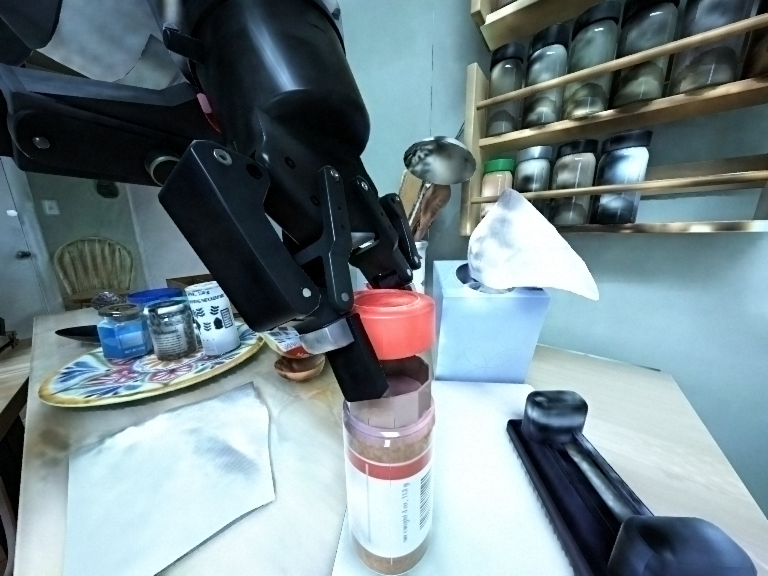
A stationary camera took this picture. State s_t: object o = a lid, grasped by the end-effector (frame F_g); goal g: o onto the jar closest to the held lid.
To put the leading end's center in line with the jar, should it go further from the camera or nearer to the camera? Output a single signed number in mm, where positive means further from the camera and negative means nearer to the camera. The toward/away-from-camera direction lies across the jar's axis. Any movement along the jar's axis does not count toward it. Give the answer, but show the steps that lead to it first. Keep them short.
Leading end at [383, 334], jar at [388, 370]
Gap along the axis ≈ 20.8 mm
Pushed straight on, it lands at [384, 369]
Its miss has a component of 0.9 px further from the camera
Scale that way ≈ 0.97 px/mm
Offset = 0.9 / 0.97 = 0.9 mm
So: -0.9
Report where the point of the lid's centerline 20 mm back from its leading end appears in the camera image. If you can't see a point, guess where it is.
[383, 299]
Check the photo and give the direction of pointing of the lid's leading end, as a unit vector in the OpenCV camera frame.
[0.01, 0.98, 0.22]
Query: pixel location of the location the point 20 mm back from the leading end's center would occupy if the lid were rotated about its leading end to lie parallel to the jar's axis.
[383, 299]
